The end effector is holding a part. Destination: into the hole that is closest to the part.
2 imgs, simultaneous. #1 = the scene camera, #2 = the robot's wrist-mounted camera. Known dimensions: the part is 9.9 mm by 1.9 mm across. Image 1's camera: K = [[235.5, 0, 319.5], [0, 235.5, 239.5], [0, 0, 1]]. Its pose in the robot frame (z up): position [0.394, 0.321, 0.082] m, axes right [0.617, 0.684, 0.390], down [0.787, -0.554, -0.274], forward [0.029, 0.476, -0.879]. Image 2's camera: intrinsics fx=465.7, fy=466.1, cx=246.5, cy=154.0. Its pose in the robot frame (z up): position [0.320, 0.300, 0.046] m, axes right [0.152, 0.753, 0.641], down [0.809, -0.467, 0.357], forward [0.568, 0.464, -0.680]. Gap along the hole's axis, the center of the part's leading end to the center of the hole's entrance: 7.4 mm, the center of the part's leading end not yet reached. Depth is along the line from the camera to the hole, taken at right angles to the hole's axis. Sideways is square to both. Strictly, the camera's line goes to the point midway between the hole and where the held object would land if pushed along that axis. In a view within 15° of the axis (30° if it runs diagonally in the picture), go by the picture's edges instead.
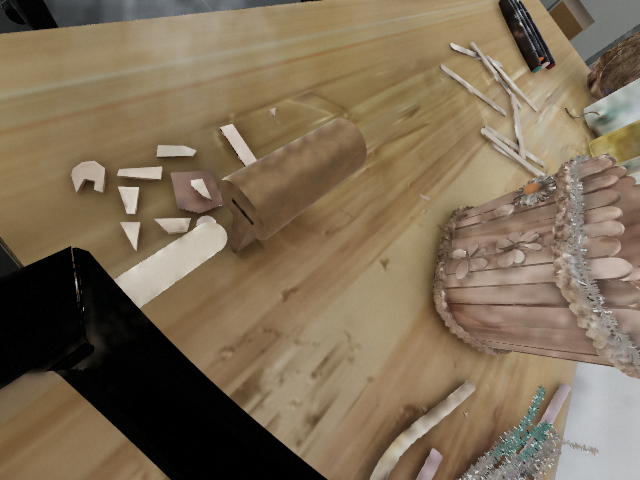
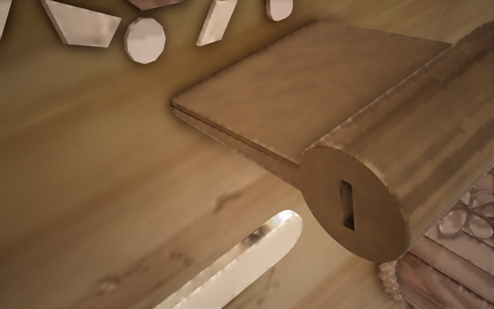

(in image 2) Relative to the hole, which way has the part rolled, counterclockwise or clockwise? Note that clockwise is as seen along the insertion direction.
Clockwise
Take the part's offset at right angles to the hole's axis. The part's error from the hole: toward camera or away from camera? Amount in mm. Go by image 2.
Away from camera, 2.6 mm.
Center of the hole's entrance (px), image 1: (242, 211)
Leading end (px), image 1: (223, 228)
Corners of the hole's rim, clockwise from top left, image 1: (232, 197), (254, 223), (252, 225), (231, 200)
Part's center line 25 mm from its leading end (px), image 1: (146, 280)
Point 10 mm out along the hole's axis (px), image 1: (216, 229)
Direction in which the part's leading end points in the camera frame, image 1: [0.66, -0.59, 0.46]
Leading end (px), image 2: (299, 220)
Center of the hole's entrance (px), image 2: (346, 205)
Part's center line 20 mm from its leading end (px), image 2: (203, 296)
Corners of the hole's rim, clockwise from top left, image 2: (338, 178), (351, 184), (354, 231), (342, 224)
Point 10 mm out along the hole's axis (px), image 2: (305, 240)
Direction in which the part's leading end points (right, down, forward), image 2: [0.75, -0.50, 0.43]
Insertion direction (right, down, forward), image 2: [0.75, -0.49, 0.44]
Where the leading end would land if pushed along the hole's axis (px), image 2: (329, 197)
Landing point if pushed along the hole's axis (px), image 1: (242, 216)
